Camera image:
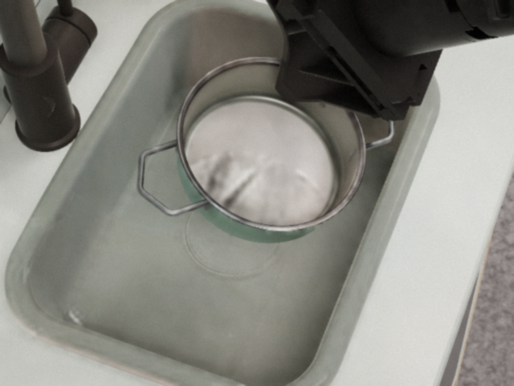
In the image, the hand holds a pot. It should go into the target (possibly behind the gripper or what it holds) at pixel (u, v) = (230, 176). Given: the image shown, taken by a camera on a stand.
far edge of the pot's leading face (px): (256, 96)
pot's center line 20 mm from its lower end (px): (268, 150)
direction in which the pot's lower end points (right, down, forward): [-0.22, 0.43, 0.88]
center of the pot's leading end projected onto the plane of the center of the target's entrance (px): (261, 191)
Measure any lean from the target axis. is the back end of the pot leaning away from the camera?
no
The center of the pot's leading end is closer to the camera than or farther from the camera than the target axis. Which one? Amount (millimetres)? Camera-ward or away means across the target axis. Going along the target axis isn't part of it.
11 mm closer
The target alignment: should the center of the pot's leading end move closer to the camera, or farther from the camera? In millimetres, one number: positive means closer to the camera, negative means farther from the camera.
-11
